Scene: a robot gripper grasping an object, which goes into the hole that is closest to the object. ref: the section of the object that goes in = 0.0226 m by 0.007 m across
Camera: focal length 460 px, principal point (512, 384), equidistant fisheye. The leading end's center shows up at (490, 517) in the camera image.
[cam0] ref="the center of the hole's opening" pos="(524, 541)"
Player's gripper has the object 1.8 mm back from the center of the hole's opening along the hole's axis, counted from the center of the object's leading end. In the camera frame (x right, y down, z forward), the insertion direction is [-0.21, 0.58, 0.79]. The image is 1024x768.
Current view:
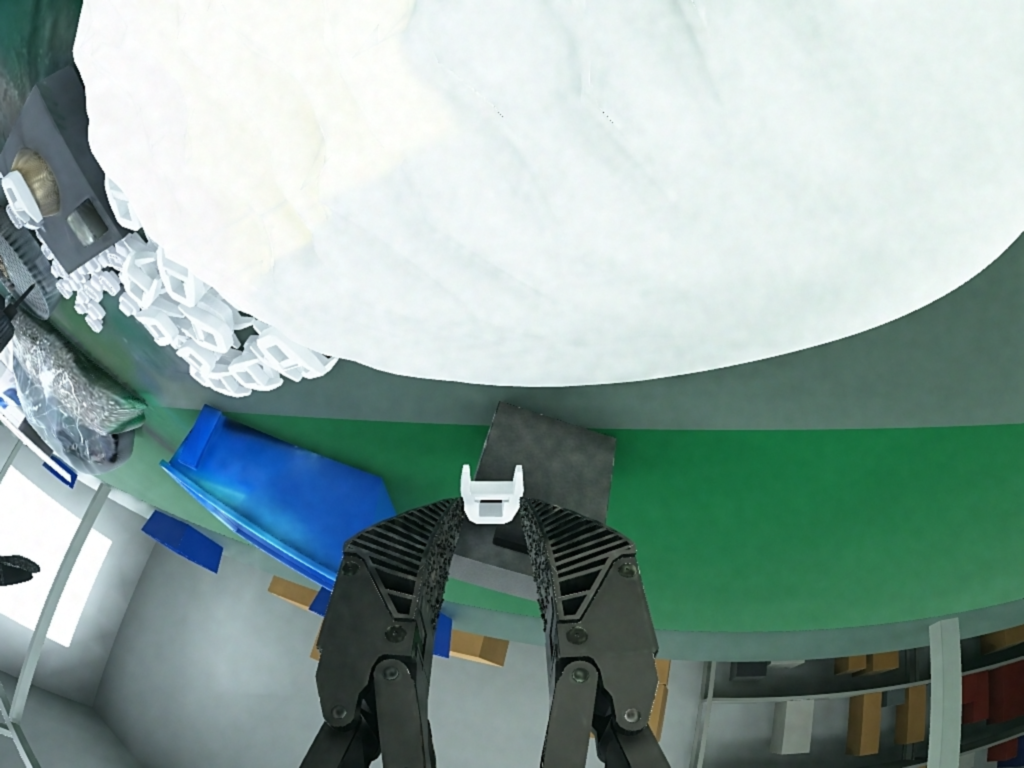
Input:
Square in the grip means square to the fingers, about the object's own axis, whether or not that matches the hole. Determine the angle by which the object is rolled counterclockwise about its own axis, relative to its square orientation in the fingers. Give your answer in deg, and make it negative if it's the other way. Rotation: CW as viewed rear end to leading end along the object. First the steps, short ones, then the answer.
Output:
Across its leading end, its midline runs from (472, 517) to (508, 517)
Square in the fingers, that would run from (472, 516) to (508, 518)
So it's rolled about 2° counterclockwise
So: 2
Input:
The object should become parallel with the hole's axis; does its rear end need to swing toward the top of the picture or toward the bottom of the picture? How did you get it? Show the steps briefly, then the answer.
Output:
Leading end at (490, 517)
20 mm back along its center line: (491, 488)
If it were straight, that would be at (499, 499)
The difference has a component of 11.8 px toward the top of the picture
At about 2.5 px/mm, that's 11.8 / 2.5 = 4.7 mm
Its rear end leans asin(4.7 / 20) = 14° that way, so its leading end points toward the bottom of the picture
So: Down
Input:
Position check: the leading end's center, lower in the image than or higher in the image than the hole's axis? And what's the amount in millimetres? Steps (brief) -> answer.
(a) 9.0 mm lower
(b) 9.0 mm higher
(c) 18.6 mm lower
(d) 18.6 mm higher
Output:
Leading end at (490, 517), hole at (524, 541)
Gap along the axis ≈ 1.8 mm
Pushed straight in, it lands at (489, 518)
Its miss has a component of 20.7 px toward the top of the picture
Scale that way ≈ 2.31 px/mm
Offset = 20.7 / 2.31 = 9.0 mm
So: b
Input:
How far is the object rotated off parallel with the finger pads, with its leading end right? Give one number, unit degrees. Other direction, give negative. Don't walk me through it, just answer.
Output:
-3
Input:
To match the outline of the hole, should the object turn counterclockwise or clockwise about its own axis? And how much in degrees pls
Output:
Clockwise, 15 degrees
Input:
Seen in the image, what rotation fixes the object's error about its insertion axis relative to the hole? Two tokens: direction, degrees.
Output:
clockwise 15
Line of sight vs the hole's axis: 21 degrees
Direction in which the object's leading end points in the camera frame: [-0.07, 0.76, 0.64]
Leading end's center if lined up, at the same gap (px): (525, 540)
